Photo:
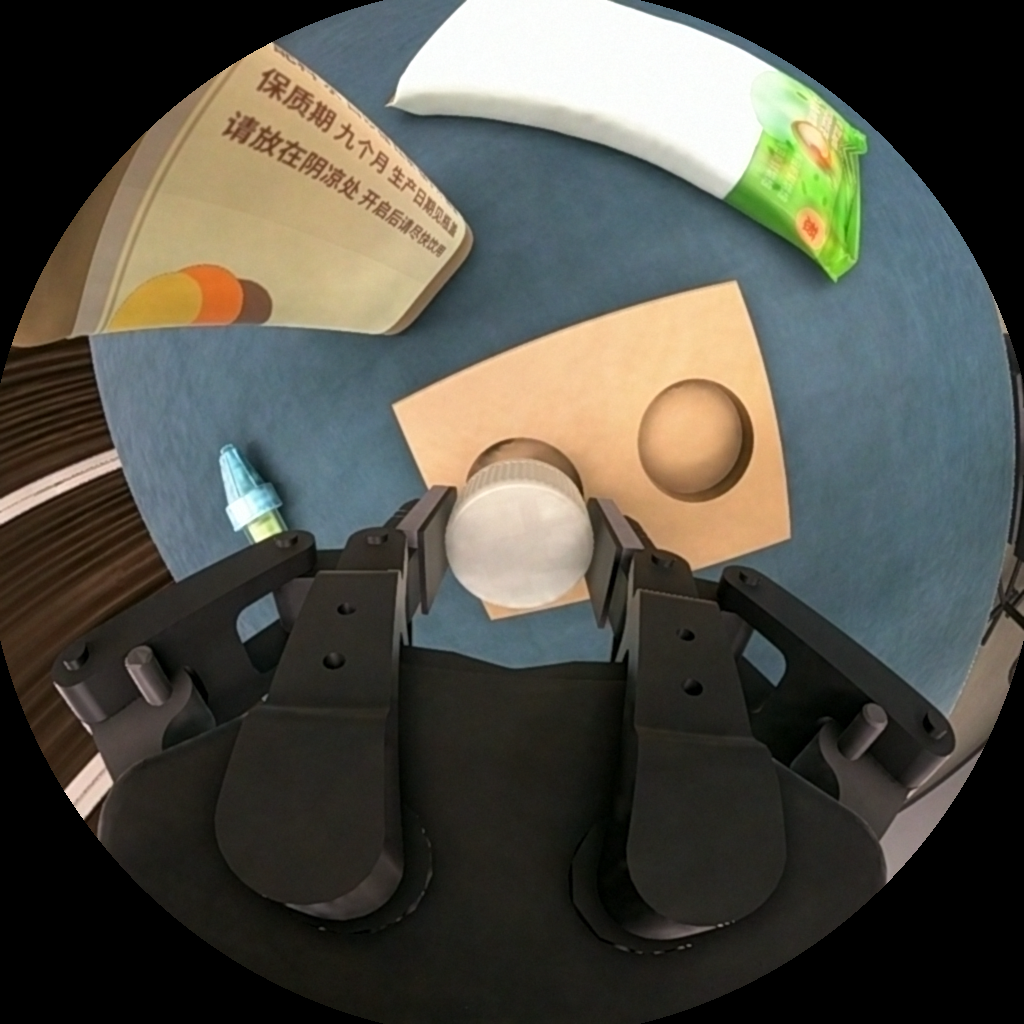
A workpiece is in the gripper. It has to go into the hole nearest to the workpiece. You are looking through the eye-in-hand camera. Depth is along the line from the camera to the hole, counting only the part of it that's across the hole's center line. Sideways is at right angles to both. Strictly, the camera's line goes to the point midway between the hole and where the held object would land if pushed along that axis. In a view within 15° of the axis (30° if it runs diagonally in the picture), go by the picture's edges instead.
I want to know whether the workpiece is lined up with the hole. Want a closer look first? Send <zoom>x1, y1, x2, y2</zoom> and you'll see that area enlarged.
<zoom>460, 400, 710, 650</zoom>
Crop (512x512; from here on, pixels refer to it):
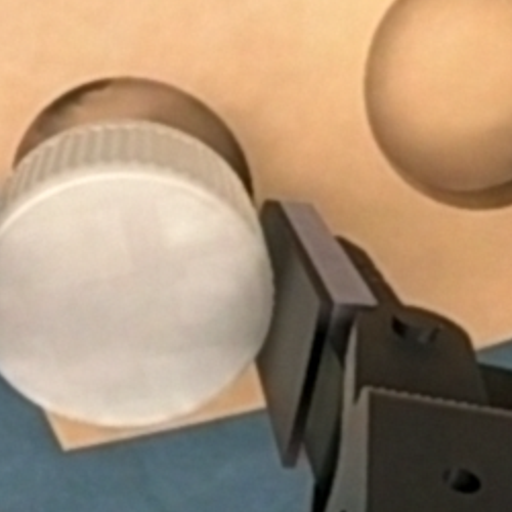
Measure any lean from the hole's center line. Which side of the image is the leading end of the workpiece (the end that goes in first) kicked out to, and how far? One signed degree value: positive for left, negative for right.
9°
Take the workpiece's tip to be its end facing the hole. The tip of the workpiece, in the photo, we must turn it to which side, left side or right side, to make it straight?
right
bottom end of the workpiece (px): (122,249)
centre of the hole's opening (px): (128,199)
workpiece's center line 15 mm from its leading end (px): (121,298)
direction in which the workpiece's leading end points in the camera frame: [0.04, -0.41, 0.91]
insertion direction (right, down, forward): [0.19, -0.36, 0.91]
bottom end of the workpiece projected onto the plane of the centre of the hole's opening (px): (142,205)
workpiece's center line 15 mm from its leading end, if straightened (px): (103,293)
